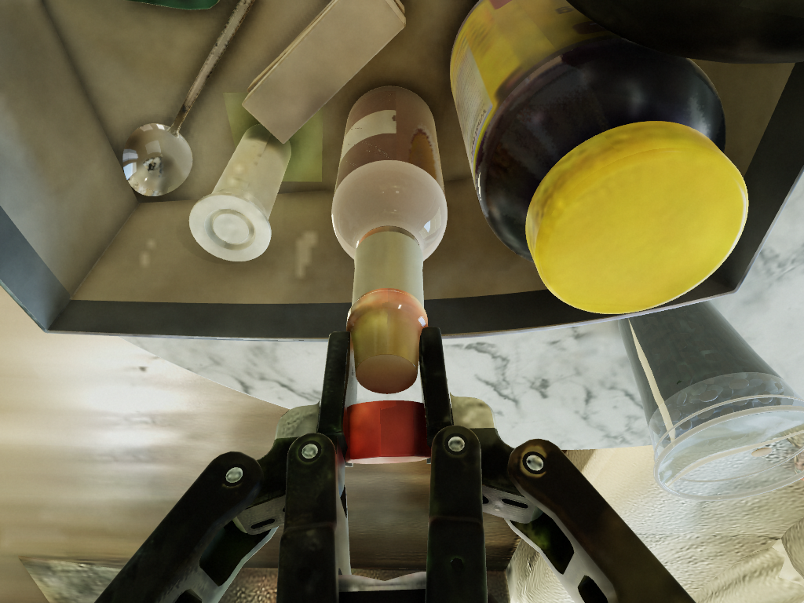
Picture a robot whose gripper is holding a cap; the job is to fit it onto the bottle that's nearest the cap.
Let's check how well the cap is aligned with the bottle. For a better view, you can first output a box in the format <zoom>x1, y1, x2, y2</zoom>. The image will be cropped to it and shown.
<zoom>300, 340, 450, 490</zoom>
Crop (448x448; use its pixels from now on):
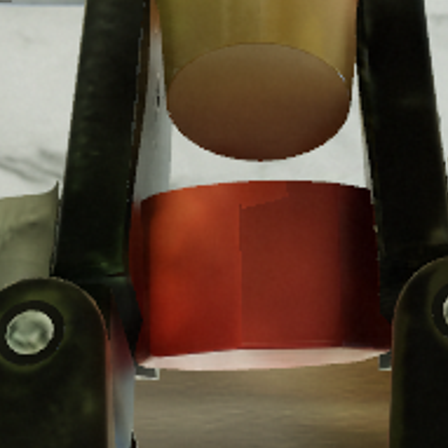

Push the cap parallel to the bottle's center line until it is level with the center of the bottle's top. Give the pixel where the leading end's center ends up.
(259, 148)

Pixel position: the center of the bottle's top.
(258, 104)

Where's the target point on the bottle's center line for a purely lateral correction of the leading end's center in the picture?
(257, 159)

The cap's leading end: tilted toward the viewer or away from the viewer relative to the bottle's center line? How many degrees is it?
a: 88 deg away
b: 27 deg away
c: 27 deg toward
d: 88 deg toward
c

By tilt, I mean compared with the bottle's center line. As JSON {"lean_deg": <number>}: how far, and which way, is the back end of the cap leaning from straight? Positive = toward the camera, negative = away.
{"lean_deg": -27}

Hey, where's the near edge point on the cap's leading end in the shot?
(262, 180)

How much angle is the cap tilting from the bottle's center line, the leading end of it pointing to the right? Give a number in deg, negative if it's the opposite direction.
-3

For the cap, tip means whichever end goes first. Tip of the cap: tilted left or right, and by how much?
Left by 3°

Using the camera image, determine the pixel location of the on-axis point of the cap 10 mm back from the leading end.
(261, 308)

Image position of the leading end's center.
(258, 202)

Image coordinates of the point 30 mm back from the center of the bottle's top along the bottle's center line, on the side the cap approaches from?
(253, 385)

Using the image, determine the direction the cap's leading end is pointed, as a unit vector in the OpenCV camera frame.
[-0.04, -0.93, 0.37]

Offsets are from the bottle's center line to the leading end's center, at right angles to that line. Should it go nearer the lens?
Yes

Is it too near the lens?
No
